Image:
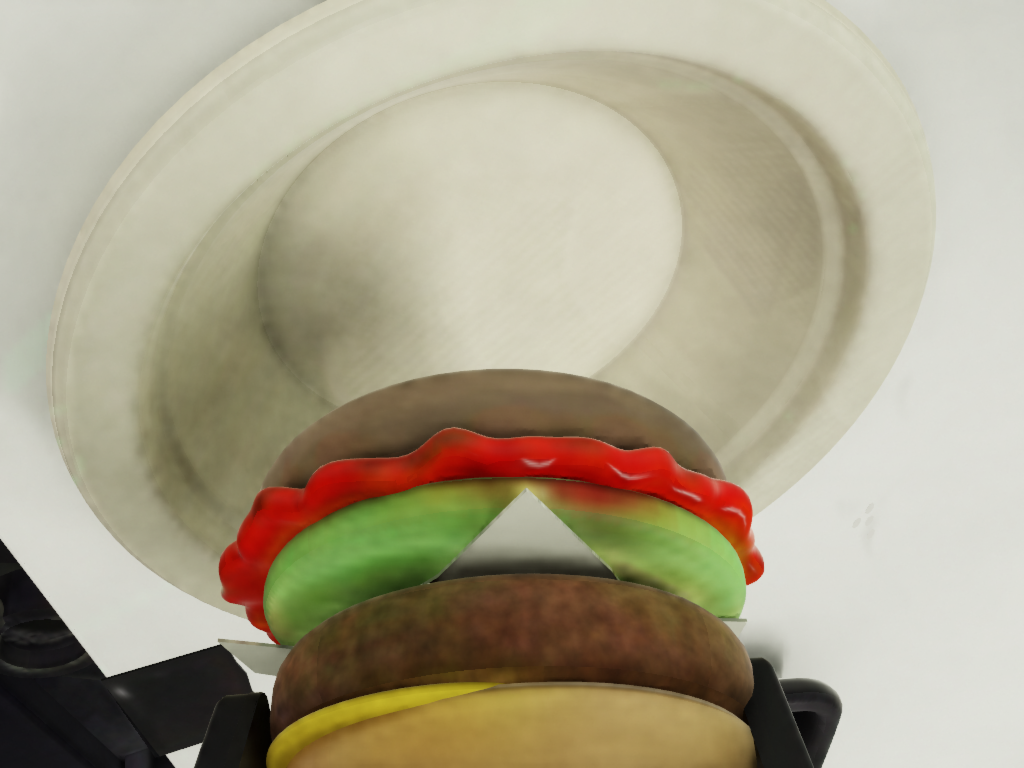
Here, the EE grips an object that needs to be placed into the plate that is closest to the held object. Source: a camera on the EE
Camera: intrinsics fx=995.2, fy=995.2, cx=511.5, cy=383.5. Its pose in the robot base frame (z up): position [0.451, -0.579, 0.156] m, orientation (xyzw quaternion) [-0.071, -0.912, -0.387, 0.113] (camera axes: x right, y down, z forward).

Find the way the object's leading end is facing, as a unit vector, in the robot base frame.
[-0.23, -0.12, -0.97]

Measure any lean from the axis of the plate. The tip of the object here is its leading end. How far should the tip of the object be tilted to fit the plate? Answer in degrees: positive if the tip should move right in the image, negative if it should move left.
-14°

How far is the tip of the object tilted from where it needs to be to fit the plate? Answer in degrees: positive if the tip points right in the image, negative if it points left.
+14°

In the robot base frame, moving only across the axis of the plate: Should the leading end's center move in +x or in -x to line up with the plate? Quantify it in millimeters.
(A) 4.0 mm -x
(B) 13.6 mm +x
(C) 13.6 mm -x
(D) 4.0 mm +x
C

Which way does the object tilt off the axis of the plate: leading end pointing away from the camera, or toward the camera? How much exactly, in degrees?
4° toward
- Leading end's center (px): (493, 493)
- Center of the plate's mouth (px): (537, 389)
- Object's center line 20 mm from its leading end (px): (496, 607)
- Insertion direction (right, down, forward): [-0.26, -0.69, 0.68]
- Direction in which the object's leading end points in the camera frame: [-0.04, -0.80, 0.60]
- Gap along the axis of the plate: 21.2 mm
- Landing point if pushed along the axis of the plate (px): (463, 403)
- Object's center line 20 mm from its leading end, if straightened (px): (525, 594)
